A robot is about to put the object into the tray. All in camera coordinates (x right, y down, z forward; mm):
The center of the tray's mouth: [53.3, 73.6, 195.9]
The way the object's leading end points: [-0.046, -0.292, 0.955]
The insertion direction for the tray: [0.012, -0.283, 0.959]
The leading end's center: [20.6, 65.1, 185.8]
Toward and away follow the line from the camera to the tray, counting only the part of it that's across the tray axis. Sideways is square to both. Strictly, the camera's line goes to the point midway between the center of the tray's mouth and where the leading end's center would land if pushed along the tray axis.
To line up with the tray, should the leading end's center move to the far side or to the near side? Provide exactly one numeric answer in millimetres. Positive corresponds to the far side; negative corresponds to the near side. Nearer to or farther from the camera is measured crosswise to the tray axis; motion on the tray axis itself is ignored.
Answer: +19.6
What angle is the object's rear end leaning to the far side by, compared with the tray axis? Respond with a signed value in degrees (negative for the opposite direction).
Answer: +1.5
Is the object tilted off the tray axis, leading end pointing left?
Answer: Yes
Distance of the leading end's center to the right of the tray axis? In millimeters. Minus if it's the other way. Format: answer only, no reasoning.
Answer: -28.2
